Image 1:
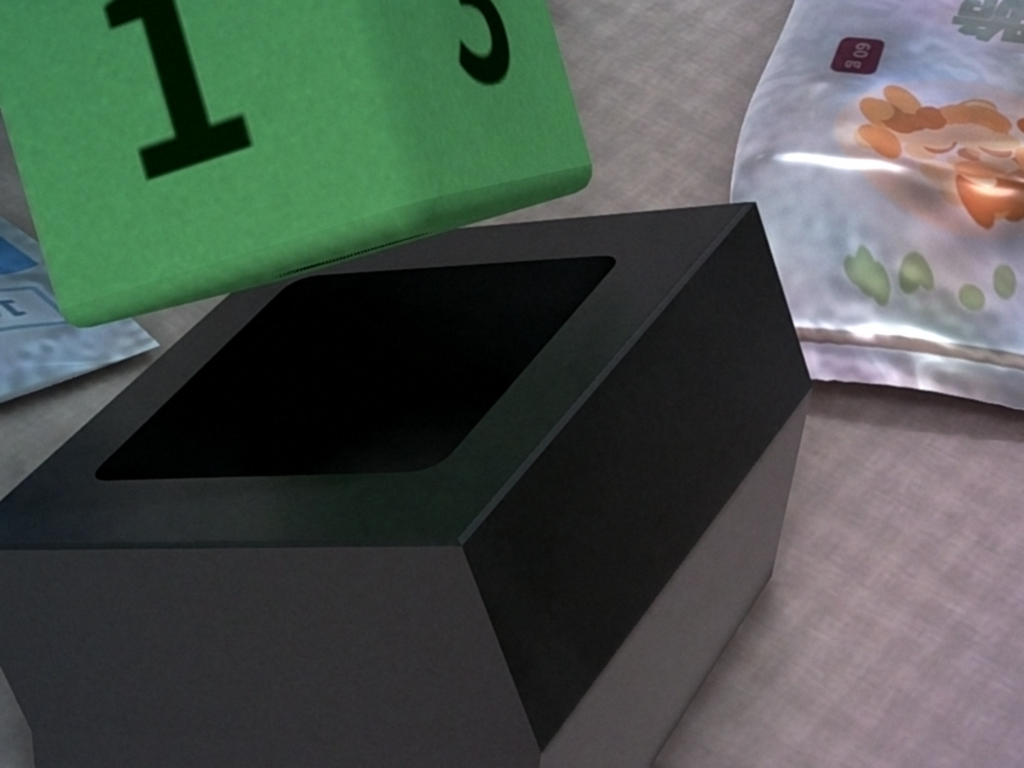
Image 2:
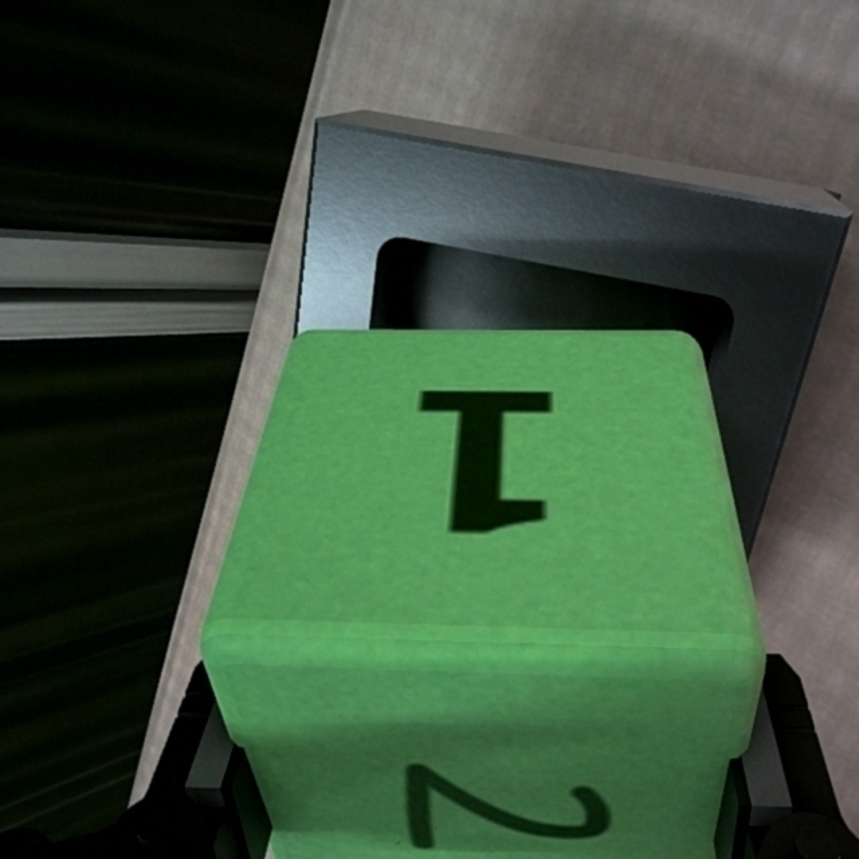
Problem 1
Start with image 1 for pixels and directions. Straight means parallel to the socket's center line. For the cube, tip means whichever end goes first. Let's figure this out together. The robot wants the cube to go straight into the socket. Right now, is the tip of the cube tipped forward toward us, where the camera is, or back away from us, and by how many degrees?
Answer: Forward toward us, 21.2 degrees.
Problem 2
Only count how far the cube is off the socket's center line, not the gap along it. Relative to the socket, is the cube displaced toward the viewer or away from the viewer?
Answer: Toward the viewer
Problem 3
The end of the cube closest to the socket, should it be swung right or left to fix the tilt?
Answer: It should be swung right.
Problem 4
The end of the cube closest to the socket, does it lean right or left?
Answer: It leans left.
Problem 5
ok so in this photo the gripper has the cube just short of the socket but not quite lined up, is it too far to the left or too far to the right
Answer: too far to the right
